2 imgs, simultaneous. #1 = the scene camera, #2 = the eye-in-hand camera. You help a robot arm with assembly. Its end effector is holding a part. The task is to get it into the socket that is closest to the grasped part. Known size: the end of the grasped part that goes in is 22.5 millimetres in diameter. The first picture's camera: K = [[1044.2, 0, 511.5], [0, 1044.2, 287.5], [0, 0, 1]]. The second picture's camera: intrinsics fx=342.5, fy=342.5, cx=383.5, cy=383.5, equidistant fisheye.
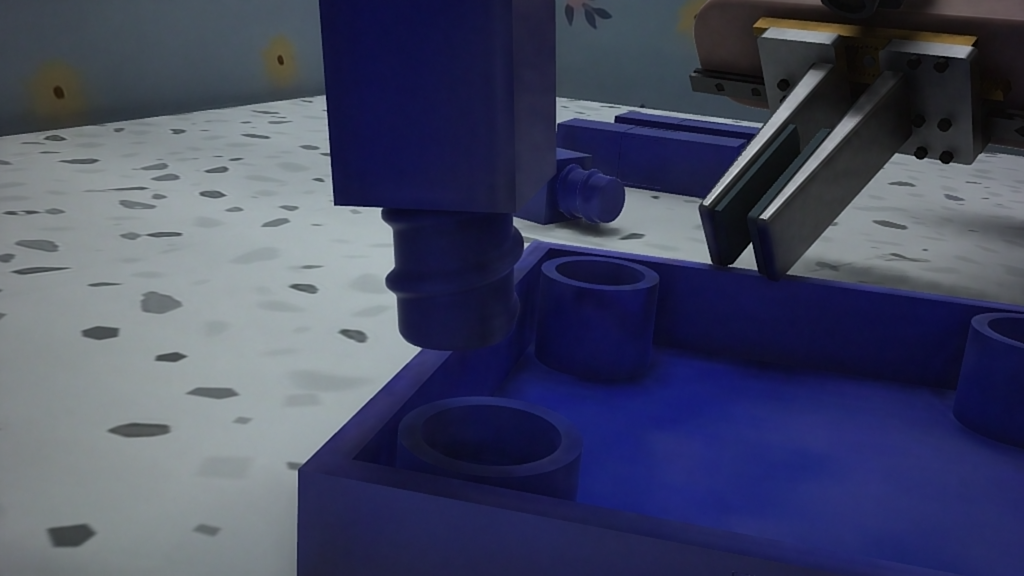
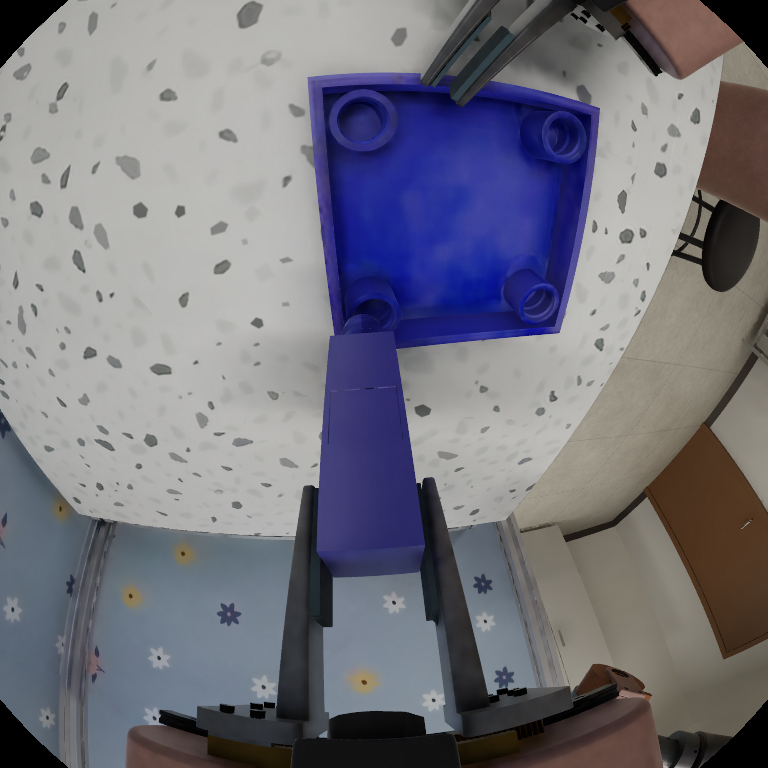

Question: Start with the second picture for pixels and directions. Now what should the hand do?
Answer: Swing the part's rear end 5 deg right, pivoting on its leading end. Shift the part 8 mm right and 4 mm away from the camera. Then guide it straight in.
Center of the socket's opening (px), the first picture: [491, 433]
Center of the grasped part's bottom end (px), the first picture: [457, 330]
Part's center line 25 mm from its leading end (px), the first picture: [452, 191]
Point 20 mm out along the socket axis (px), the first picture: [498, 326]
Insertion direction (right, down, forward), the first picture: [-0.07, 0.95, 0.29]
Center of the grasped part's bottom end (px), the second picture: [362, 329]
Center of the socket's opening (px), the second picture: [374, 317]
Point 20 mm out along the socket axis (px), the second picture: [378, 335]
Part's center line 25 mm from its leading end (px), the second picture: [363, 357]
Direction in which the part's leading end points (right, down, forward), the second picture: [-0.07, -0.68, 0.73]
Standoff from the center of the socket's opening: 17 mm
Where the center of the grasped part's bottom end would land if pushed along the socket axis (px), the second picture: [360, 314]
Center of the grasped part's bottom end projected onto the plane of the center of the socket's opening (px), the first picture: [452, 419]
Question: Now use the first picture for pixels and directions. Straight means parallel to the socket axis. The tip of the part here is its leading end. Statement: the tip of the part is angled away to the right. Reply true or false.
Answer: true
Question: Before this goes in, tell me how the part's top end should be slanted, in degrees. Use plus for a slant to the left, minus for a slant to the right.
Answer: -5°
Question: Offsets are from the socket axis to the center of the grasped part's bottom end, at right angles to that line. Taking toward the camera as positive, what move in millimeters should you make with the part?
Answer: 5 mm
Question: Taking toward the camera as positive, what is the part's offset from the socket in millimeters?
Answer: -5 mm
